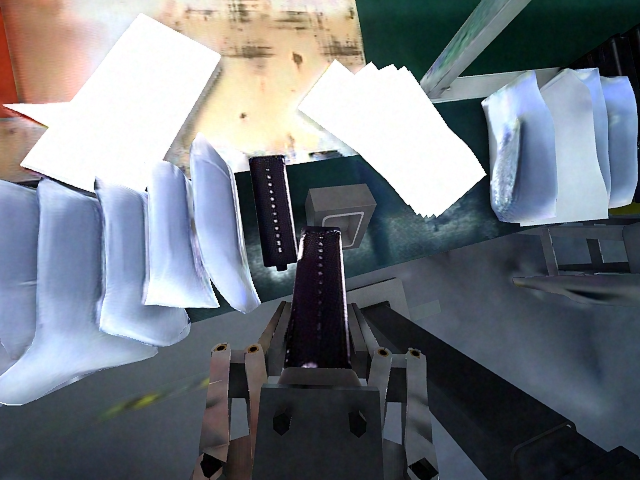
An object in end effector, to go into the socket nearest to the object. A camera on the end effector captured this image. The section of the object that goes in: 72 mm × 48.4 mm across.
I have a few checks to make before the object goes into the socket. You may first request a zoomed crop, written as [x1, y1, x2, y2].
[230, 200, 470, 440]
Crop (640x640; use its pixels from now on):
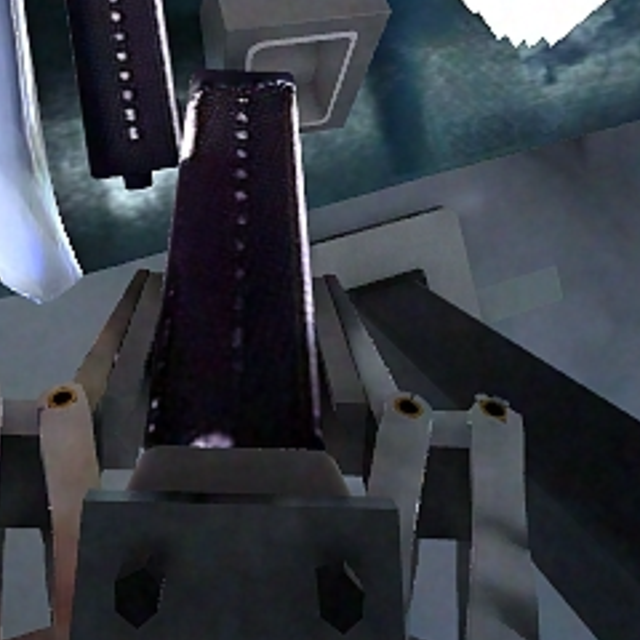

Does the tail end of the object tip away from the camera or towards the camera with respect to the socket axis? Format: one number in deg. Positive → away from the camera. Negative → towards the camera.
-13

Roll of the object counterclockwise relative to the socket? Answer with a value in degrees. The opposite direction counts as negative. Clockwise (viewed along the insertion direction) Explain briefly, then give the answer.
Across its leading end, its midline runs from [194, 119] to [286, 122]
Matched to the socket, that would run from [194, 119] to [286, 122]
So it's rolled about 0°
=> 0
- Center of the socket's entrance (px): [293, 88]
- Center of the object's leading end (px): [240, 120]
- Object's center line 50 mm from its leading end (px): [238, 203]
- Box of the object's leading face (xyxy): [191, 66, 293, 165]
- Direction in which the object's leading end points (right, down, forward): [0.02, -0.71, 0.71]
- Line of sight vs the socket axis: 56 deg
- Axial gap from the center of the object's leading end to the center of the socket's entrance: 12.9 mm
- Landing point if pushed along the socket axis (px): [235, 100]
